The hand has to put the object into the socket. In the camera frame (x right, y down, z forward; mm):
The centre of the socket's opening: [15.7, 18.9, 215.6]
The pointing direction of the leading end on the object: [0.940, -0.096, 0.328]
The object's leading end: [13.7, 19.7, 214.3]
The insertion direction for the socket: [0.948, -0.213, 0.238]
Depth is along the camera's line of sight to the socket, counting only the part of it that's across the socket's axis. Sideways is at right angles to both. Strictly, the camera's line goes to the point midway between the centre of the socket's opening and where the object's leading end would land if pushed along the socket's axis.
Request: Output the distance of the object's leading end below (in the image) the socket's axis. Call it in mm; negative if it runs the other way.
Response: 0.4

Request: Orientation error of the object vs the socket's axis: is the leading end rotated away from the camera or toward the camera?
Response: Away

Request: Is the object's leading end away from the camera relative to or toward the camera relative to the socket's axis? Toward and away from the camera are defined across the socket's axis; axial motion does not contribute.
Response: Toward

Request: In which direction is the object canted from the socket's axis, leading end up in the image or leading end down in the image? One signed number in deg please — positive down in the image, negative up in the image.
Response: 5.8
